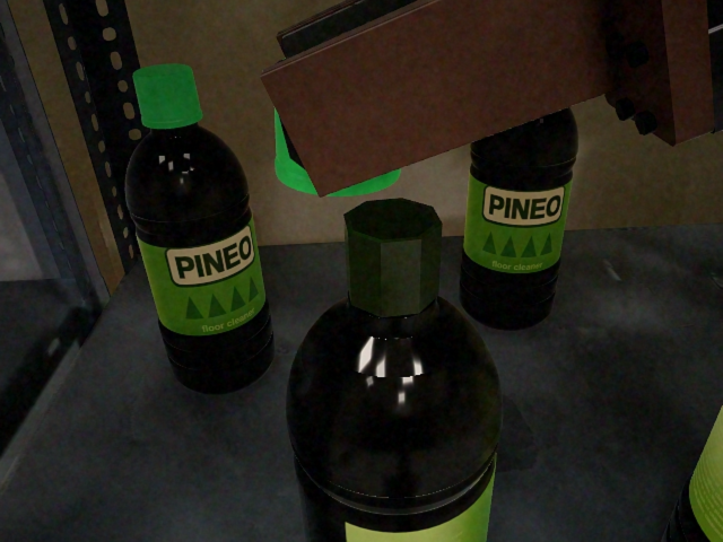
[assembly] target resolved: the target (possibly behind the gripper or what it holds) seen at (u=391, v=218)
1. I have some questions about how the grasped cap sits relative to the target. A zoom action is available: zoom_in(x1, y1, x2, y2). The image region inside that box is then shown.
zoom_in(180, 30, 480, 330)
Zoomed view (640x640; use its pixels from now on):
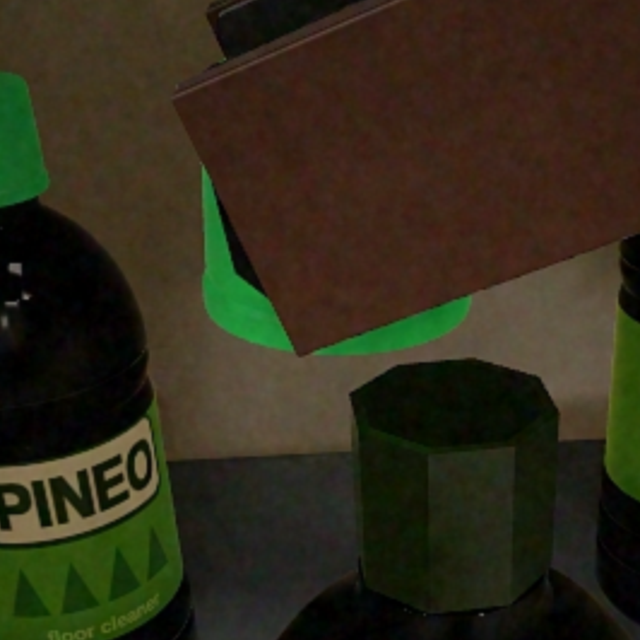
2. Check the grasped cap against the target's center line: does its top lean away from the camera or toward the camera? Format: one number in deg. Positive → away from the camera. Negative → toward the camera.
-0.3
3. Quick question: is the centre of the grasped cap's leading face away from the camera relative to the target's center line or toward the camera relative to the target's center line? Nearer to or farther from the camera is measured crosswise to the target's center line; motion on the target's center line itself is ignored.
away
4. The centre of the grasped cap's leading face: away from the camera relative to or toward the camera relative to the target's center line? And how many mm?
away, 4.4 mm
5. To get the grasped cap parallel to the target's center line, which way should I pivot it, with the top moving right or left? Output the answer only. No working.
left
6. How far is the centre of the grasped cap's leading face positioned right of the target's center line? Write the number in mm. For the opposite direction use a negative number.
-12.6
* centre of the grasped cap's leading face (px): (337, 299)
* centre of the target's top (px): (450, 402)
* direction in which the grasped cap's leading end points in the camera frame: [-0.02, 0.84, 0.54]
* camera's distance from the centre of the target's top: 14.1 cm
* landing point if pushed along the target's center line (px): (343, 389)
